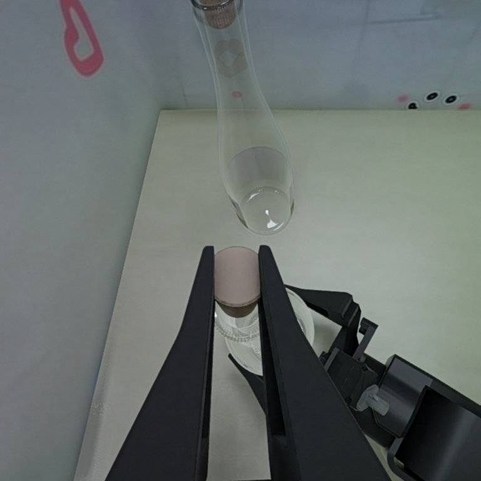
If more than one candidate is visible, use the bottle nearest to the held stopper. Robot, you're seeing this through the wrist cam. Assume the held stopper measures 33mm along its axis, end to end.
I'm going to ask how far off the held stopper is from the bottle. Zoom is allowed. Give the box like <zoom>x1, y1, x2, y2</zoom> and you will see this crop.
<zoom>200, 260, 300, 360</zoom>
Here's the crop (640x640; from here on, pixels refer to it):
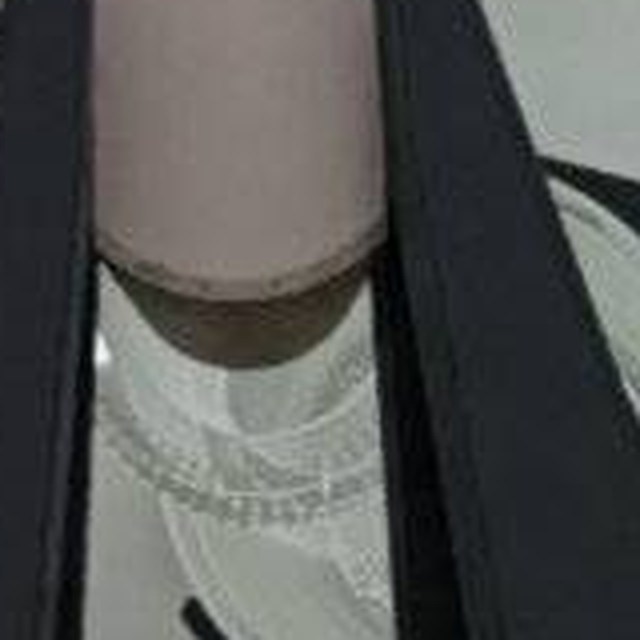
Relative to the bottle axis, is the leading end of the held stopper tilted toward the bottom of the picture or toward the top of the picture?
down
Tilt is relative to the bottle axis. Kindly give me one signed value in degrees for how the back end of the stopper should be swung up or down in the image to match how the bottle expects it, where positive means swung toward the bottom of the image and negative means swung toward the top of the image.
+7°
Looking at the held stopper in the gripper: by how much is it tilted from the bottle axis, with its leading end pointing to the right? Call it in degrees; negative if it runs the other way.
-9
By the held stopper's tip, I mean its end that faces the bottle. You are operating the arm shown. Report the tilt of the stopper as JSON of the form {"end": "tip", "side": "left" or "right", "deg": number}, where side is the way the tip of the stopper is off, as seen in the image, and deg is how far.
{"end": "tip", "side": "left", "deg": 9}
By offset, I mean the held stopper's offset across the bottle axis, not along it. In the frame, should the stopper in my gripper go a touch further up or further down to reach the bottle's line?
down
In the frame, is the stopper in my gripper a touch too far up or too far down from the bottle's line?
up
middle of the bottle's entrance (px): (250, 284)
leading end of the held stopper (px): (244, 252)
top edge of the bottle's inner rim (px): (250, 127)
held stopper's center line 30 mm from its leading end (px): (236, 113)
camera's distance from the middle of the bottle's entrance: 15.8 cm
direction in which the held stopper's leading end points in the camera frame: [0.01, 0.42, 0.91]
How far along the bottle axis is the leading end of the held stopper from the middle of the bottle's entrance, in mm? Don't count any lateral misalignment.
Unclear when looking along the axis: roughly 0 to 14 mm. A look from the side would settle it.
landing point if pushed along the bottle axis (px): (249, 257)
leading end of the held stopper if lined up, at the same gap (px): (245, 280)
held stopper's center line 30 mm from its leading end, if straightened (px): (157, 174)
